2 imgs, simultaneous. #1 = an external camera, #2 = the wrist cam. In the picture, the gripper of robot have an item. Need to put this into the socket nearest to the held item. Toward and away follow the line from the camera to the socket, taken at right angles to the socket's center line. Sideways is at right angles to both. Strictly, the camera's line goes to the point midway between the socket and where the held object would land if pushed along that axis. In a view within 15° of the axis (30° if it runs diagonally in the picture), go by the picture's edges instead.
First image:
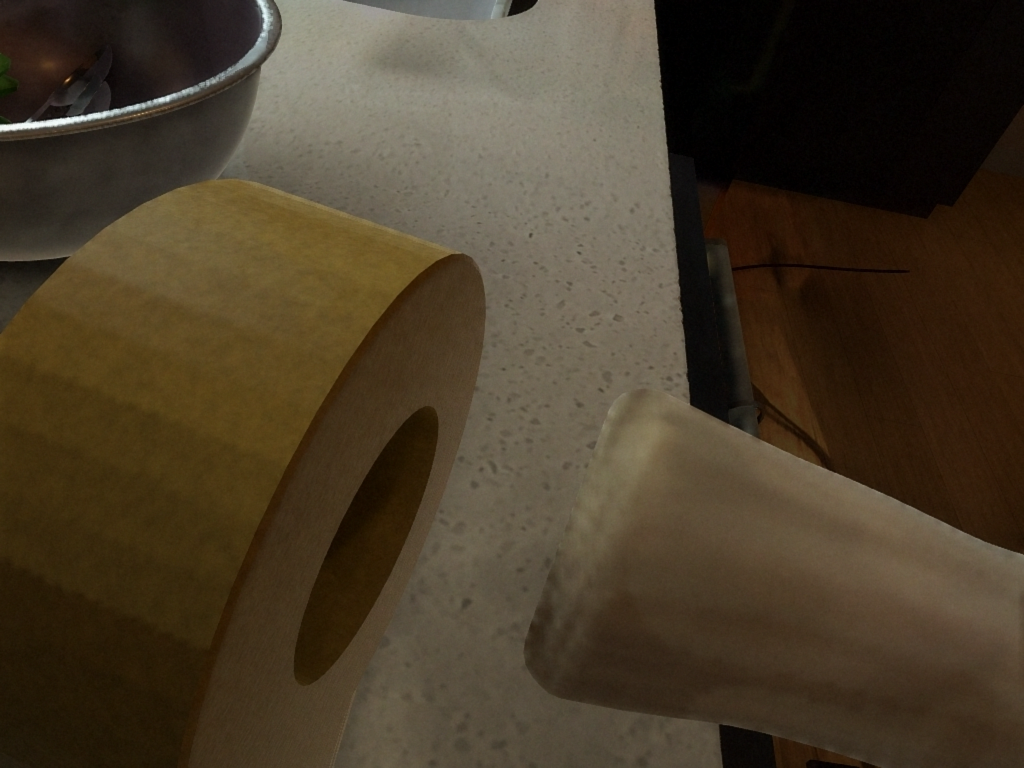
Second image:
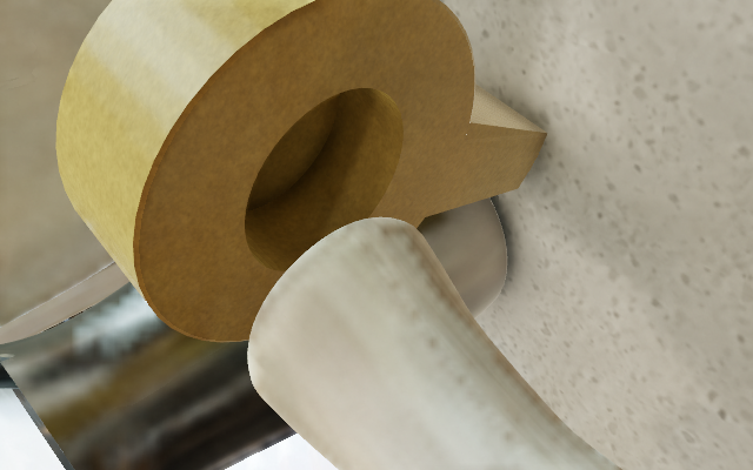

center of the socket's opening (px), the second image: x=328, y=185
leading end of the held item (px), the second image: x=325, y=299
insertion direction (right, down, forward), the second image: [-0.64, -0.58, 0.50]
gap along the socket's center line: 27.8 mm
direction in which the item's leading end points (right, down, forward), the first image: [-0.93, -0.34, 0.13]
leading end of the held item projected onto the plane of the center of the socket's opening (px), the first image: x=385, y=450
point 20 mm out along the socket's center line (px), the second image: x=382, y=235
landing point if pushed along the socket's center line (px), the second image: x=249, y=220
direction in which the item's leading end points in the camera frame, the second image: [-0.64, -0.59, 0.50]
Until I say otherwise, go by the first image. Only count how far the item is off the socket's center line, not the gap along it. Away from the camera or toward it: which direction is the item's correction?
Away from the camera.
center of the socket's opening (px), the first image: x=377, y=538
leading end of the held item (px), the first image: x=566, y=520
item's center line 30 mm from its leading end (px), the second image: x=425, y=404
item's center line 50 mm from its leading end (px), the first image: x=926, y=661
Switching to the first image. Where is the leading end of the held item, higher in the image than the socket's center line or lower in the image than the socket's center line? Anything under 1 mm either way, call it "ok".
higher
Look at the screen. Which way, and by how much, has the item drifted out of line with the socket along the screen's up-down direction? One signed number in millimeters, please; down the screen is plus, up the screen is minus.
-12.8 mm
